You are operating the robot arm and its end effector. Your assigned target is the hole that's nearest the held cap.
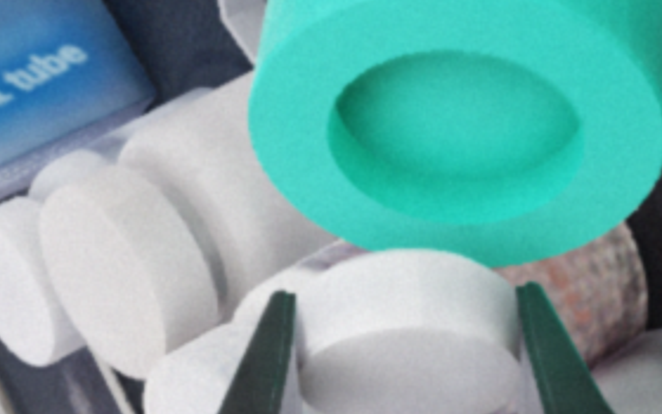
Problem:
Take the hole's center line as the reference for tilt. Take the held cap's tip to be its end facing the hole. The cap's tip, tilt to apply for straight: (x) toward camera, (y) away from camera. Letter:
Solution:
y
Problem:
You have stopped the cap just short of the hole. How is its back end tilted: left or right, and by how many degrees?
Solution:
Right, 8°
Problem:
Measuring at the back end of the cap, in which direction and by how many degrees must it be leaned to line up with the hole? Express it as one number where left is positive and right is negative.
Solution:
+8°
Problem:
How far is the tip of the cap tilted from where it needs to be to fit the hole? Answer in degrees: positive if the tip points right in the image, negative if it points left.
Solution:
-8°
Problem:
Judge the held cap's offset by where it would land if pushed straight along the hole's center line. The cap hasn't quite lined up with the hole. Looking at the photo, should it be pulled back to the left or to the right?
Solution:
It should be pulled back to the right.
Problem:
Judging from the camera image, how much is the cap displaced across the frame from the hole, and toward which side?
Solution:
3.9 mm toward the left
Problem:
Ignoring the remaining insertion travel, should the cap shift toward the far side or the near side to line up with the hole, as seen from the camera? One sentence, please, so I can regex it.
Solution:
It should shift toward the near side.
